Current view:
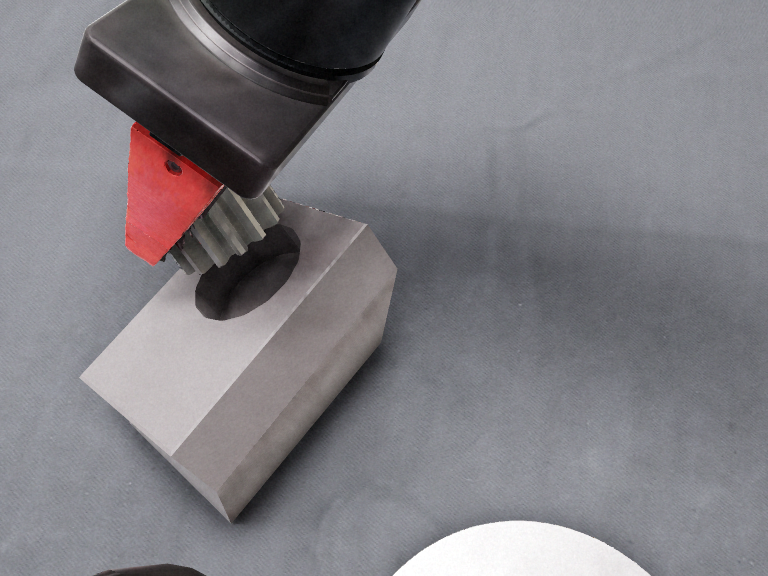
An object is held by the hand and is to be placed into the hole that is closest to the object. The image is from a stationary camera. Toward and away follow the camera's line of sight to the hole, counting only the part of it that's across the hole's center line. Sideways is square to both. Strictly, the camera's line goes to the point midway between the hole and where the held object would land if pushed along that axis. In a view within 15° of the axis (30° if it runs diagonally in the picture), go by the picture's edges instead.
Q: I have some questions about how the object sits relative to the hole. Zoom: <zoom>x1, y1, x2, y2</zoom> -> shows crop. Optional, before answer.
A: <zoom>120, 140, 350, 370</zoom>
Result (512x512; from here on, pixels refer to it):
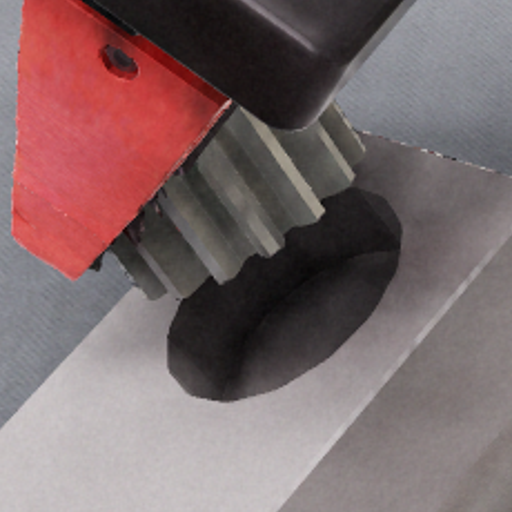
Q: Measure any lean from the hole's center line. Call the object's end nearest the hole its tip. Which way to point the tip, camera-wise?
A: Away from the camera.
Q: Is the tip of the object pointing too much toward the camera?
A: Yes
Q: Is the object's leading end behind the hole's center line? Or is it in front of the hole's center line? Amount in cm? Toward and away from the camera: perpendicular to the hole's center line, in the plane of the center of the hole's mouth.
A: Behind, 1.10 cm
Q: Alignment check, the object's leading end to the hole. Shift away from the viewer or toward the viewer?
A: Toward
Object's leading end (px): (251, 216)
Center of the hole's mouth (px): (282, 290)
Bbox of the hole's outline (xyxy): [167, 187, 401, 401]
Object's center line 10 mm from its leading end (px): (215, 165)
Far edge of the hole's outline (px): (235, 235)
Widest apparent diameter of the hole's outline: 278 px
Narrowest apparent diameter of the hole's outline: 153 px
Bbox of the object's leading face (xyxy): [137, 135, 365, 302]
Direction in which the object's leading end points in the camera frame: [0.47, 0.75, 0.46]
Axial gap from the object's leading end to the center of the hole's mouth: 0.71 cm
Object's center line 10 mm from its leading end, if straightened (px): (215, 172)
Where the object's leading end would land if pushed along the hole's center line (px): (276, 245)
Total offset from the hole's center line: 1.17 cm
